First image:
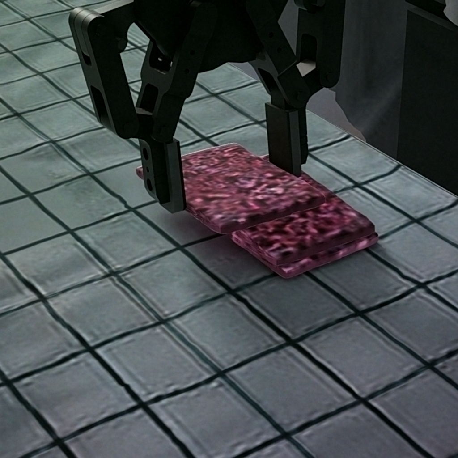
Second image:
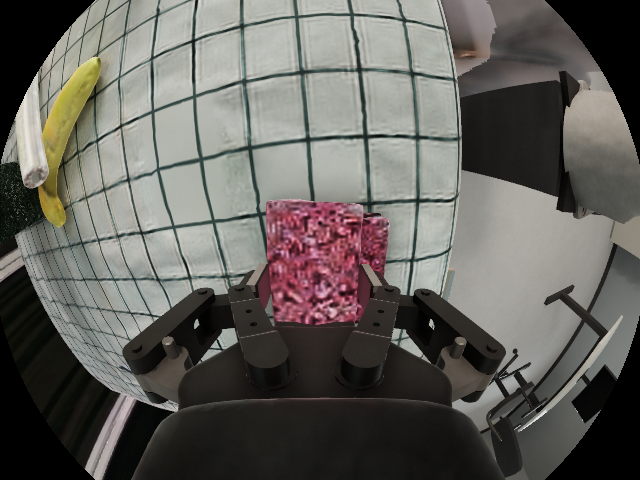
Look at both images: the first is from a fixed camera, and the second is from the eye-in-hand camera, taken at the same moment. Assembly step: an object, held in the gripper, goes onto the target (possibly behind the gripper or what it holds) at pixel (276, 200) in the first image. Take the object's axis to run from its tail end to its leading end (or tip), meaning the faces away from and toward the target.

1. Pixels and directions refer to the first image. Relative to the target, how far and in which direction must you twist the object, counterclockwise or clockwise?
Twist it 1.6° counterclockwise.

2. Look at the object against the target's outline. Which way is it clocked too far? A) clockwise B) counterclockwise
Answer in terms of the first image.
A

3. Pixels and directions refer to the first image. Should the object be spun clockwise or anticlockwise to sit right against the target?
anticlockwise

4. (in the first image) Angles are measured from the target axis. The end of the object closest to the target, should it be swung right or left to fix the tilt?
It should be swung left.

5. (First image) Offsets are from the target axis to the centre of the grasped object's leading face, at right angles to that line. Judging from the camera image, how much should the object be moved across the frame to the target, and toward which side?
25.1 mm toward the right

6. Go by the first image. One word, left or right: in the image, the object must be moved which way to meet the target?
right

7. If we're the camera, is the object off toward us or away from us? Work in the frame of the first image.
toward us

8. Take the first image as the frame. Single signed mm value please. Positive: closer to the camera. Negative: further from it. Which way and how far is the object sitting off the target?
1.7

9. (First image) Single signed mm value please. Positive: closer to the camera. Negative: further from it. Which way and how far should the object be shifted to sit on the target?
-1.7

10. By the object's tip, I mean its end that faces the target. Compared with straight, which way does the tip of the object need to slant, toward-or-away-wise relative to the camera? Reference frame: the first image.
Away from the camera

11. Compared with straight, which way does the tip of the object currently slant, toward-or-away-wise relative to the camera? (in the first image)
Toward the camera
